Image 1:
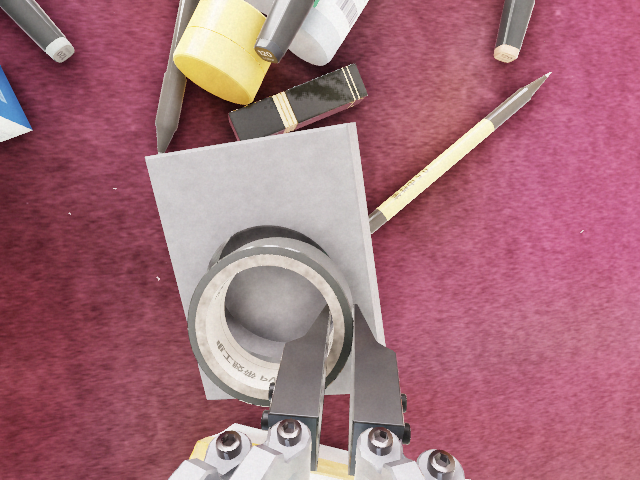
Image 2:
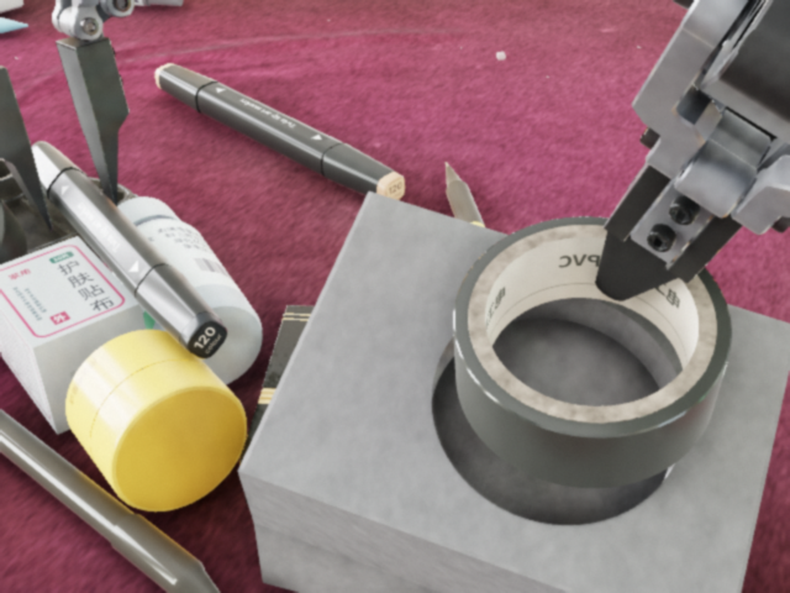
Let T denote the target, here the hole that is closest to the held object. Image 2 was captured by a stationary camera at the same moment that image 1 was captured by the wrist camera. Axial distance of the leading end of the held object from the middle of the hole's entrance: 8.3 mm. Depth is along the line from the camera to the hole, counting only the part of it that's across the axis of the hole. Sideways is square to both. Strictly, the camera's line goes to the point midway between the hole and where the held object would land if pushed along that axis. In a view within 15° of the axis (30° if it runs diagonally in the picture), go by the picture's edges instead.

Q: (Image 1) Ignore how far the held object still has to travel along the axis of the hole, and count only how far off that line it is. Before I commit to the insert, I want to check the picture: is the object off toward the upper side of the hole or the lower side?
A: It's off toward the lower side in the picture.
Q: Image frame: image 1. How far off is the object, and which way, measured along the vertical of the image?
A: 2.8 mm toward the bottom
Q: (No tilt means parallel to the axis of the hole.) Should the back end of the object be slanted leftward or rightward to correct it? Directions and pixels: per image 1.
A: It should be slanted leftward.
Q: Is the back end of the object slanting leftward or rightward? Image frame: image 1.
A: It slants rightward.
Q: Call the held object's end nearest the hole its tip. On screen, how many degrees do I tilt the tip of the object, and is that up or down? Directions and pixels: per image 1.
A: 8°, up
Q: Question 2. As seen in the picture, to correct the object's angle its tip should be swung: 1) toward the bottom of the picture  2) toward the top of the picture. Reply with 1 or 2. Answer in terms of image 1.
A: 2
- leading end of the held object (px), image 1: (279, 310)
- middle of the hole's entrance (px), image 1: (272, 294)
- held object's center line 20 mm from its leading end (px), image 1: (269, 327)
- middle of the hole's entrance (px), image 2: (558, 402)
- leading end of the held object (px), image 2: (583, 375)
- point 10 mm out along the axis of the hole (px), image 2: (564, 383)
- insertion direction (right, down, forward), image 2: [-0.01, 0.49, 0.87]
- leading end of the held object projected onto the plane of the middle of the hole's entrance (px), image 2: (578, 390)
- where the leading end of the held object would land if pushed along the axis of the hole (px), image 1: (284, 301)
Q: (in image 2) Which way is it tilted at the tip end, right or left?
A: right
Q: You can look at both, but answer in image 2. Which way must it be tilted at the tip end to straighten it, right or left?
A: left
